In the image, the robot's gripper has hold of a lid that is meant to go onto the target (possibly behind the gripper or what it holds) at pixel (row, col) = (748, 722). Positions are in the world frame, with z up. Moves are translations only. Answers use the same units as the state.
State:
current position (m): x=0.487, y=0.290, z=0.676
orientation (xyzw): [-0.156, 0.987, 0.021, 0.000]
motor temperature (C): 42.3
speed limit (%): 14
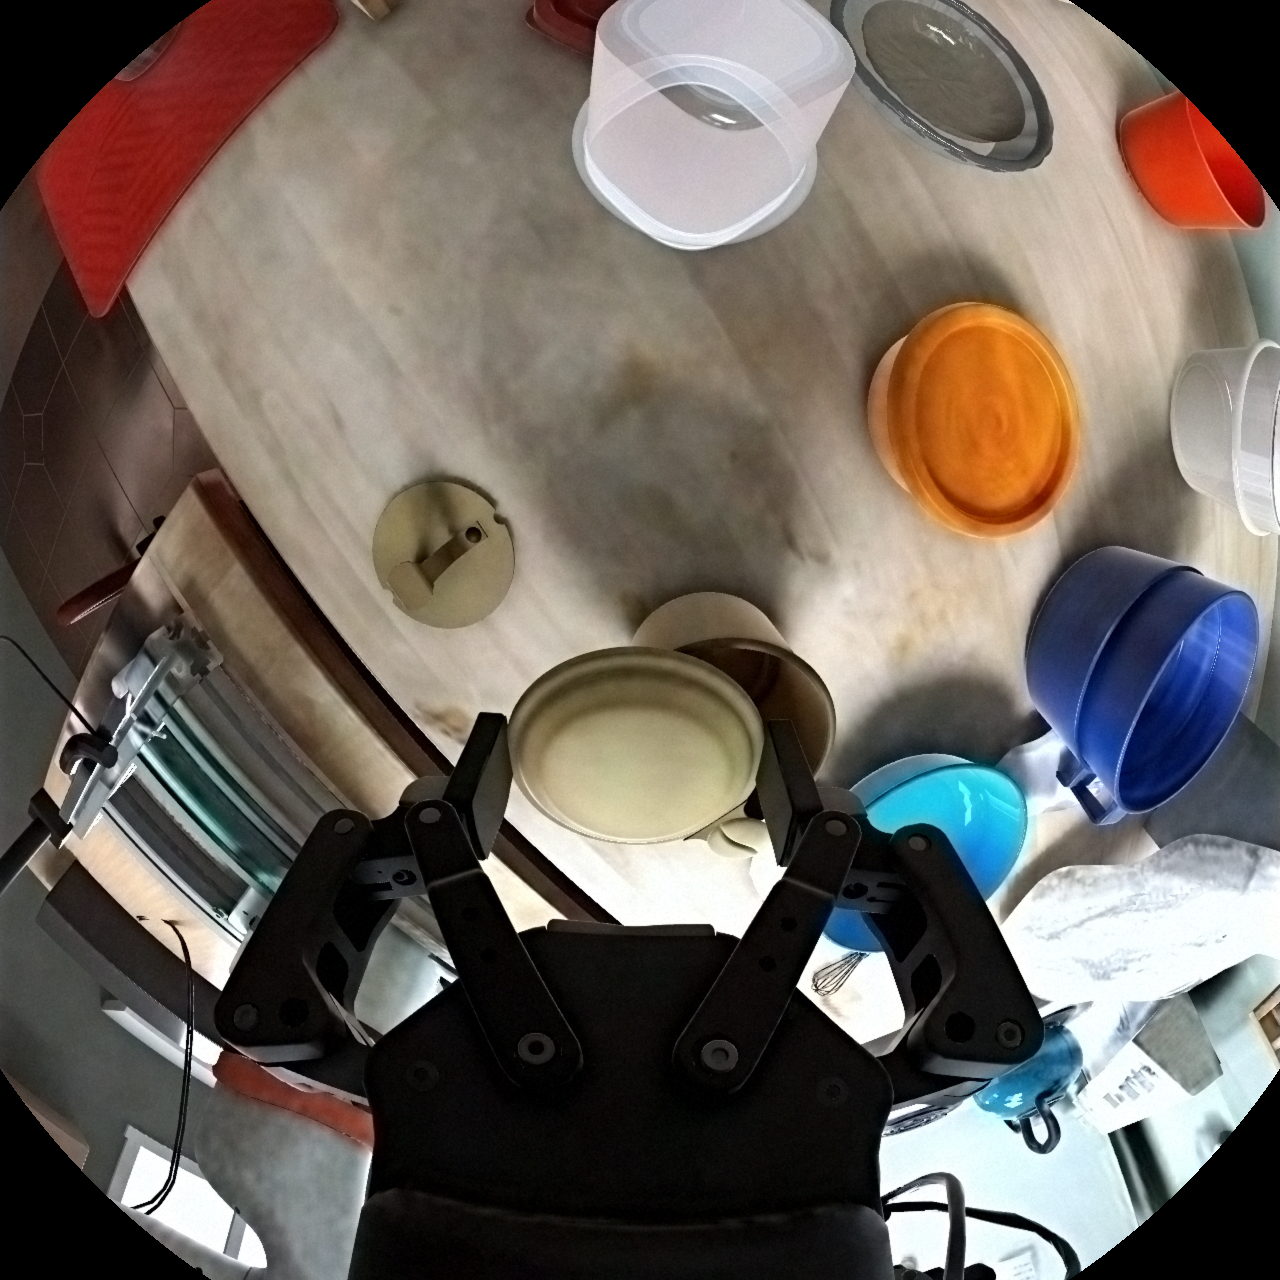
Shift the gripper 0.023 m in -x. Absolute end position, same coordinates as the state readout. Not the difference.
x=0.464, y=0.290, z=0.676
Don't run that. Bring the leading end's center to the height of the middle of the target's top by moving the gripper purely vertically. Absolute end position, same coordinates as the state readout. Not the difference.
x=0.487, y=0.290, z=0.672
